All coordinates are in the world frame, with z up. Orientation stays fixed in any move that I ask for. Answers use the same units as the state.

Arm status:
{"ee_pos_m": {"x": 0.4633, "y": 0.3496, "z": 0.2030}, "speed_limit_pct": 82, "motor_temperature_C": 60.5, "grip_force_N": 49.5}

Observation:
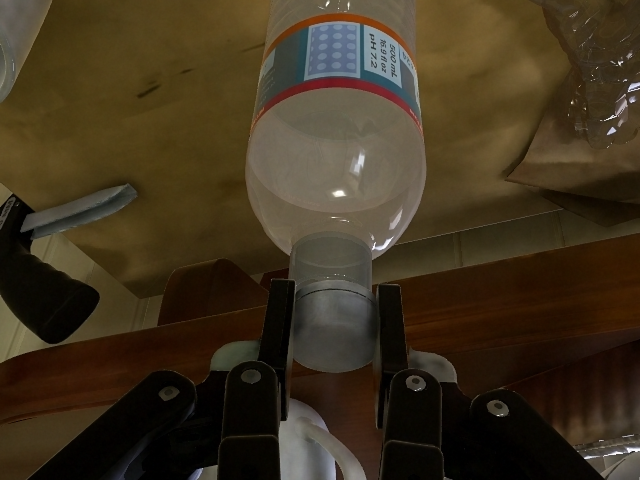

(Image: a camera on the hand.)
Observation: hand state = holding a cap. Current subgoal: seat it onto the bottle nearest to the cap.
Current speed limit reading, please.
82%
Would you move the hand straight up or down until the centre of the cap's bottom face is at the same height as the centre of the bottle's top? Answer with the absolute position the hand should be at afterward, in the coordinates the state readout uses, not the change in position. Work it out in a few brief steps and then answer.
Now at {"x": 0.4633, "y": 0.3496, "z": 0.2030}
Move by {"x": 0.0000, "y": 0.0000, "z": -0.0047}
x: 0.4633 + 0.0000 = 0.4633
y: 0.3496 + 0.0000 = 0.3496
z: 0.2030 - 0.0047 = 0.1983
So: {"x": 0.4633, "y": 0.3496, "z": 0.1983}
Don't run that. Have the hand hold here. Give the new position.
{"x": 0.4633, "y": 0.3496, "z": 0.2030}
